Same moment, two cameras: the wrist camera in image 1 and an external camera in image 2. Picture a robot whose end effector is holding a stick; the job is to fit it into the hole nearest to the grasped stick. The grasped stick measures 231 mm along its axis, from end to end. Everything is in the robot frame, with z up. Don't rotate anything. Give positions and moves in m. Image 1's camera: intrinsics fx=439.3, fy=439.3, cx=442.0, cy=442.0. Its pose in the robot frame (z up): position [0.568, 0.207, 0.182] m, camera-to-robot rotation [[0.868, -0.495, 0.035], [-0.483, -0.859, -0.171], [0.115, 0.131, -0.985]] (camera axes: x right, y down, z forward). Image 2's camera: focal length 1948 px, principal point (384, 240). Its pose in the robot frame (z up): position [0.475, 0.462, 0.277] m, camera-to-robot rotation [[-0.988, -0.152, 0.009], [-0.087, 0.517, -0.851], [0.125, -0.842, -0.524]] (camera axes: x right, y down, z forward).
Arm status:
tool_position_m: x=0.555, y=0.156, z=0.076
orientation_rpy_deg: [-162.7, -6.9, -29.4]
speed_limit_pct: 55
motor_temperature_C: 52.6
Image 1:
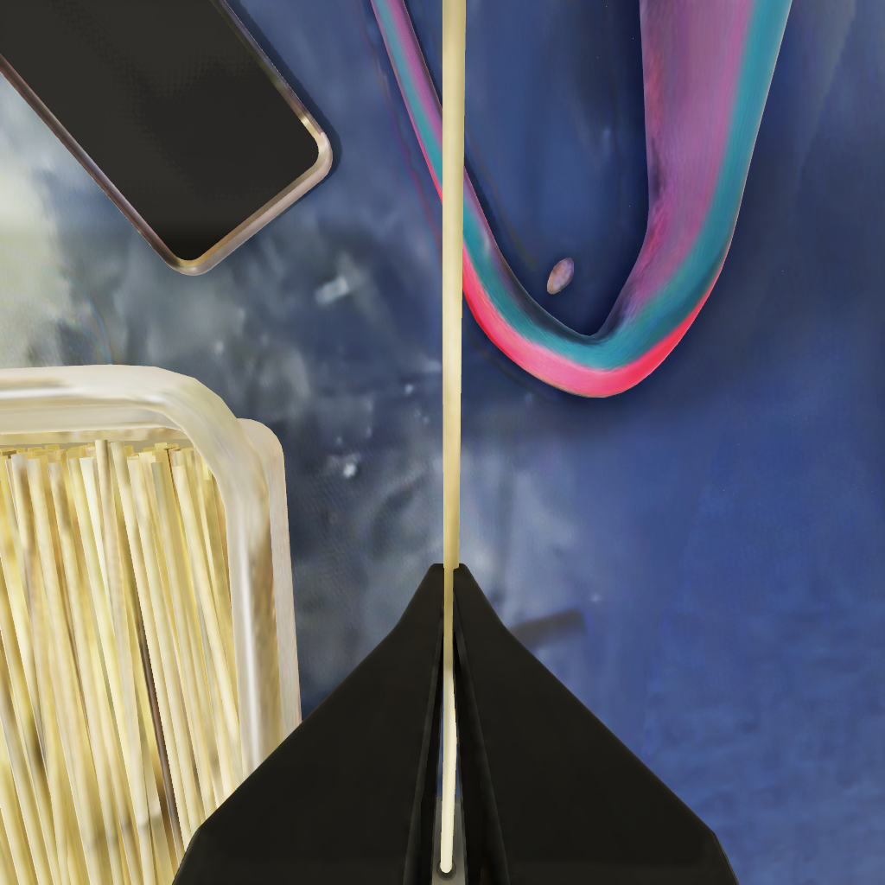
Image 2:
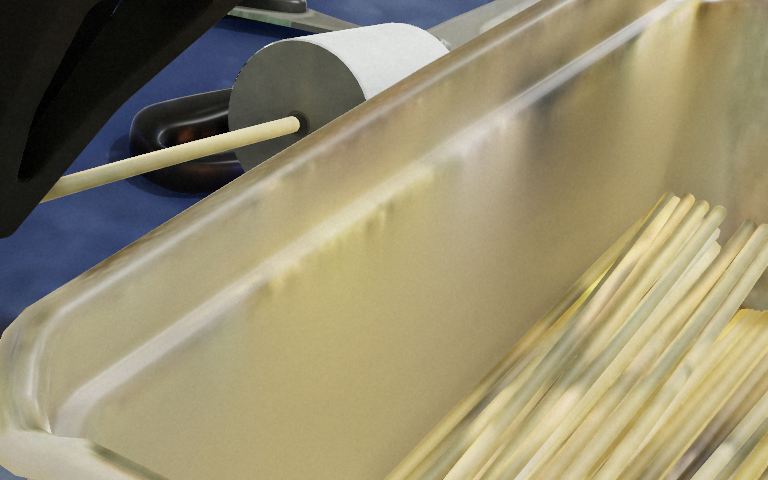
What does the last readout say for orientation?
[-162.7, -6.9, -29.4]
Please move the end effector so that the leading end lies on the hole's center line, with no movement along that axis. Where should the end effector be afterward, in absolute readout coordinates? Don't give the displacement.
x=0.555, y=0.156, z=0.076
